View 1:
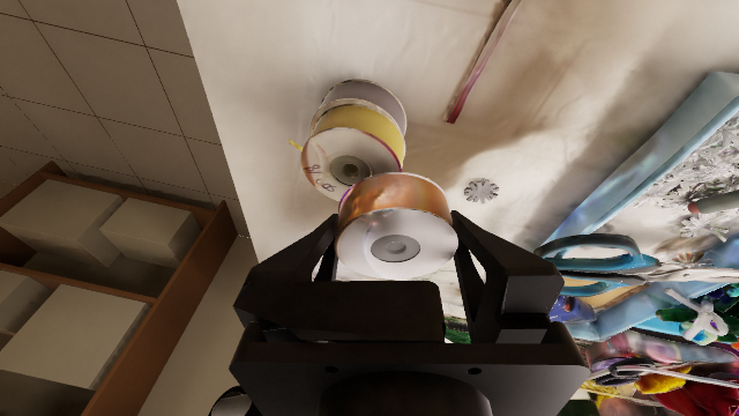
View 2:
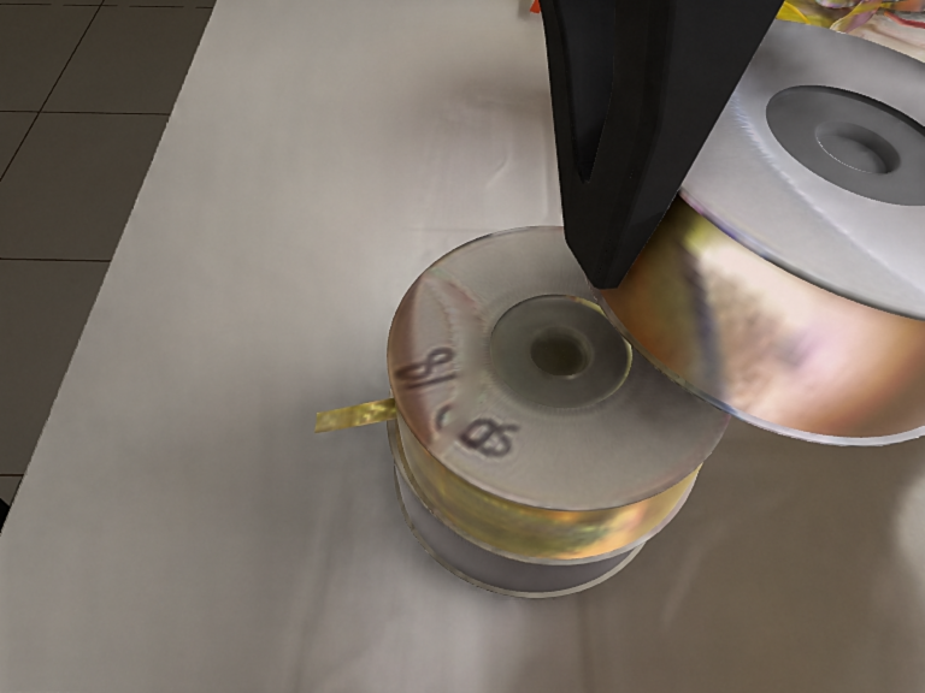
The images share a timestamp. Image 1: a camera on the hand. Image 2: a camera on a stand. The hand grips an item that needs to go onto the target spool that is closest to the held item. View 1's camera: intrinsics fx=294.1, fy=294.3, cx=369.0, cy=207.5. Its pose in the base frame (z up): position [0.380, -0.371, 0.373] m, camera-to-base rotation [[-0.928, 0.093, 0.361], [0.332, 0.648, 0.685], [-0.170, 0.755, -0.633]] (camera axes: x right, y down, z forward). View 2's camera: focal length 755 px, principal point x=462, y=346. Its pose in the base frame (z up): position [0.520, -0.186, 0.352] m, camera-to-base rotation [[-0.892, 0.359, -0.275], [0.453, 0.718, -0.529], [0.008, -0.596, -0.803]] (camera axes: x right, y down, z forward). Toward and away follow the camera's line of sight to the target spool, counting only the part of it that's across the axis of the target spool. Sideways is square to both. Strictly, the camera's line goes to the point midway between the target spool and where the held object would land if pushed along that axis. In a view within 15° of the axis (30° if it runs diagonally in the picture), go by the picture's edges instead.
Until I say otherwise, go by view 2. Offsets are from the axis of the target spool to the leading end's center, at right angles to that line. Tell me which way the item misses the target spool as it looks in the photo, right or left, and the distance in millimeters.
Right, 31.5 millimeters
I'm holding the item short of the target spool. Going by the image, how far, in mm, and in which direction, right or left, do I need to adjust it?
31.5 mm, left
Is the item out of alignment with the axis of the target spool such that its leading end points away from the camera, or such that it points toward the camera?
toward
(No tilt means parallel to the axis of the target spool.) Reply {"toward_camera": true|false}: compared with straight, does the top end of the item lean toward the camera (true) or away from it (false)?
{"toward_camera": false}
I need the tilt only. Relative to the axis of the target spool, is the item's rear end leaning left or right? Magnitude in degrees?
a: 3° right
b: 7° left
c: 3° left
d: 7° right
d
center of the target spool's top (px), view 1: x=350, y=171
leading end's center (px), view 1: x=393, y=213
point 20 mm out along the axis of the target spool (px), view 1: x=344, y=193
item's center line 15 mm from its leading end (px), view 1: x=394, y=233
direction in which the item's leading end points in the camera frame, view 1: [0.01, -0.74, 0.67]
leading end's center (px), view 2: x=773, y=272
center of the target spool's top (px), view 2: x=560, y=348
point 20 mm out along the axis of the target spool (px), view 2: x=573, y=280
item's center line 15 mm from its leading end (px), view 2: x=819, y=203
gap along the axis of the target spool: 25.6 mm
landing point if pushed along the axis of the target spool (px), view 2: x=729, y=360
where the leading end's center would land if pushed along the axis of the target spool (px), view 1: x=397, y=184
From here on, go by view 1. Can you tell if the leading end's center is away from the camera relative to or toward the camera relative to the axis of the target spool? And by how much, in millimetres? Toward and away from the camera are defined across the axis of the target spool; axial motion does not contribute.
2.0 mm away
